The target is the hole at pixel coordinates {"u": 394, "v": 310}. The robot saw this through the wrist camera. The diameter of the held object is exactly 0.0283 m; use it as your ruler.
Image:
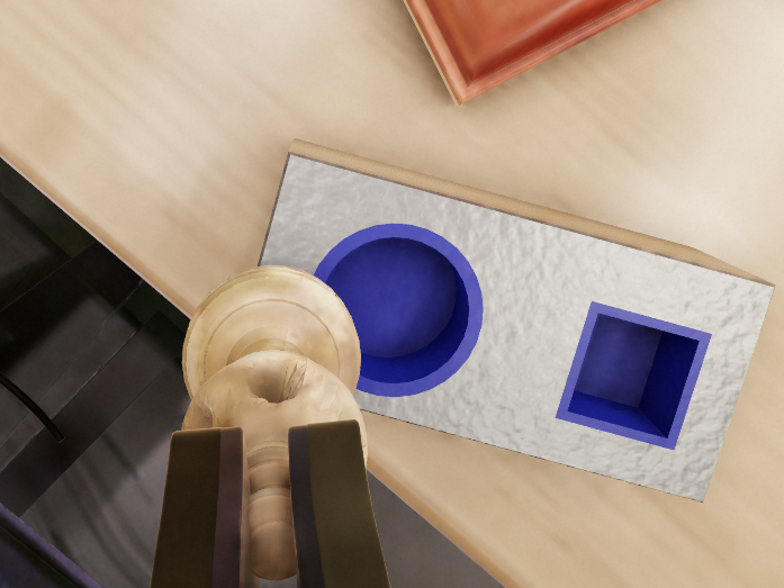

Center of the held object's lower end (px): (271, 349)
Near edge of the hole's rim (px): (389, 237)
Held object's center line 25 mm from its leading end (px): (271, 395)
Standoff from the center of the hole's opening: 27 mm
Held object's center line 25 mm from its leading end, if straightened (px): (261, 406)
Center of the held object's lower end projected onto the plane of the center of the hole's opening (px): (279, 306)

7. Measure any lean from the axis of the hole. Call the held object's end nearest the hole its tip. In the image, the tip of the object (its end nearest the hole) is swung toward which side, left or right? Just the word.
left

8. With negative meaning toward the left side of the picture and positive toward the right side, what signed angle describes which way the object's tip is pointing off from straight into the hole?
-3°

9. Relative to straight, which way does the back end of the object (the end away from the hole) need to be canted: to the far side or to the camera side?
Far side

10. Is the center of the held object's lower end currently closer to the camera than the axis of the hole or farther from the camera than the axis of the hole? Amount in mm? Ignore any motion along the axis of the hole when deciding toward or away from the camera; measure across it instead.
3 mm closer

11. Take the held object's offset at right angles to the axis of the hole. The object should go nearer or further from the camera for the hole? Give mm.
Further, 3 mm.
